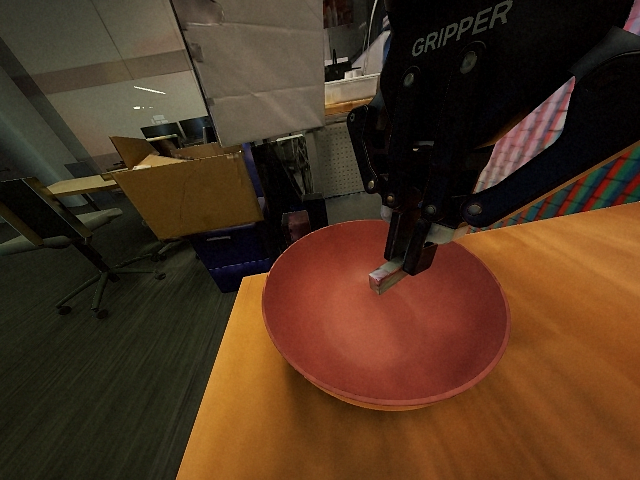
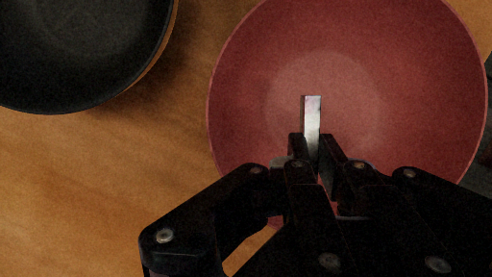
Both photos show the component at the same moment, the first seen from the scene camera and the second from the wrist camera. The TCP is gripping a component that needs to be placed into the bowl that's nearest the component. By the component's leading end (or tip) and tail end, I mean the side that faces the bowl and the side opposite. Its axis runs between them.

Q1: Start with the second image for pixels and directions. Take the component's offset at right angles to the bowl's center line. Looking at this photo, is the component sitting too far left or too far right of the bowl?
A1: It's sitting too far left.

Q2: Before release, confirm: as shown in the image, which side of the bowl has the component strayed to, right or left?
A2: Left

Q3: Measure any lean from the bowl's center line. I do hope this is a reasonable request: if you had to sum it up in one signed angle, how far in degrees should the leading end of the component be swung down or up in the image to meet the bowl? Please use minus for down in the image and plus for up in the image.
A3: +3°

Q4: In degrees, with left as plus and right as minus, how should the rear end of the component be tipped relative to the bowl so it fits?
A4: +2°

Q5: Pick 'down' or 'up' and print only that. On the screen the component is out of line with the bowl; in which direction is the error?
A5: down
